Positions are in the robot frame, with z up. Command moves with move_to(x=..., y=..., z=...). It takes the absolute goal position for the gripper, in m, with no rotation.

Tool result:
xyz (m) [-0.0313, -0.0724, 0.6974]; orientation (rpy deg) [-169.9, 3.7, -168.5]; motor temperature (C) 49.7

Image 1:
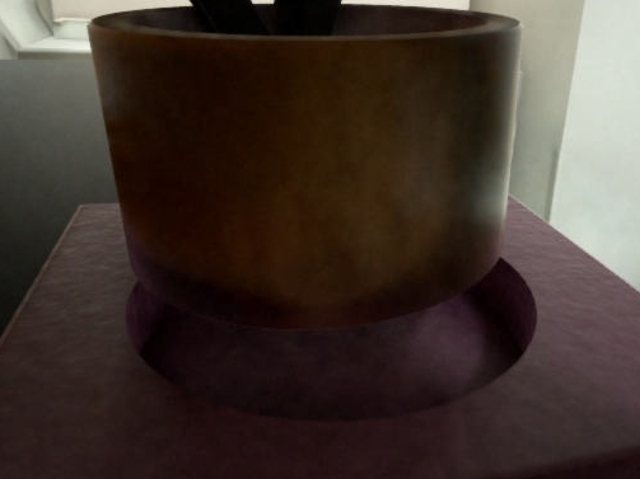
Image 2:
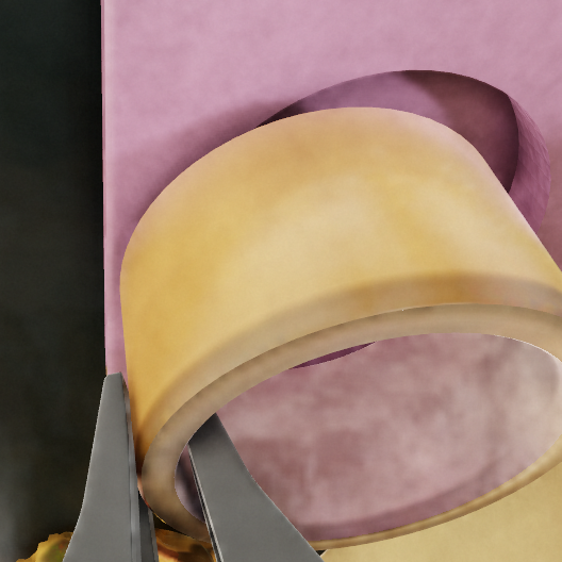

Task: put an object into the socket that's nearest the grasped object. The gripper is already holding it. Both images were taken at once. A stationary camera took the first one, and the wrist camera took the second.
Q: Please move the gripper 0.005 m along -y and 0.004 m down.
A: move_to(x=-0.0313, y=-0.0774, z=0.6934)
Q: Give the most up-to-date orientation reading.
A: [-169.9, 3.7, -168.5]
